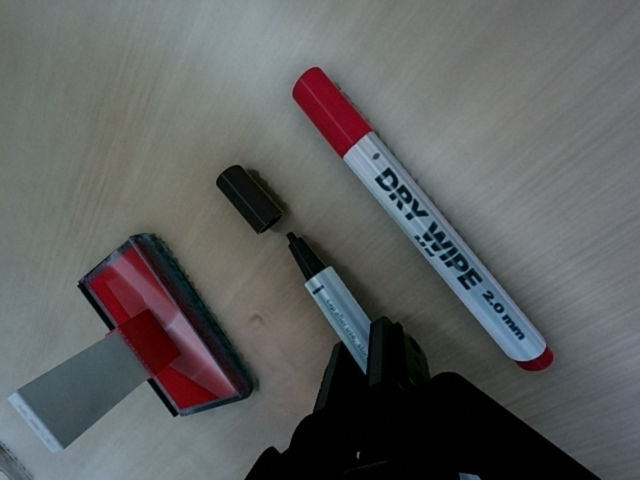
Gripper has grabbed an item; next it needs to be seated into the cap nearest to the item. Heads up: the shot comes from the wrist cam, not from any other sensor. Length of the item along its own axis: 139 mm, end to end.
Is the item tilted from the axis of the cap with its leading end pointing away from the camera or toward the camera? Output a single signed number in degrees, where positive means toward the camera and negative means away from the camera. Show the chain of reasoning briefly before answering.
If it were straight, the item would be seen about 86° from end-on
It's seen about 74° from end-on
Its back end leans 86 - 74 = 12° toward the camera, so its leading end points away from the camera
Final answer: -12

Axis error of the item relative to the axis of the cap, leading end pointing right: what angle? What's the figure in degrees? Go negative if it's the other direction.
7

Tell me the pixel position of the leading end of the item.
(289, 233)

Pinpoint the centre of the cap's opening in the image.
(271, 223)

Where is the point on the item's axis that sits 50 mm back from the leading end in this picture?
(349, 320)

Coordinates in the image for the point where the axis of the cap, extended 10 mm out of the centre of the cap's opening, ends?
(284, 239)

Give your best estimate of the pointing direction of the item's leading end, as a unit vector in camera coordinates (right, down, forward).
[-0.57, -0.80, 0.18]

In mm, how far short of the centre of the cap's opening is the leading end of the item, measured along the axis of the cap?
9.3 mm

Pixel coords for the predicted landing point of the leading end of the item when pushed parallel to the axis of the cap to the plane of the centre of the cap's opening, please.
(276, 219)

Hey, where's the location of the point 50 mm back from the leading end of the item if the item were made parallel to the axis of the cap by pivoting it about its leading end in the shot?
(355, 308)
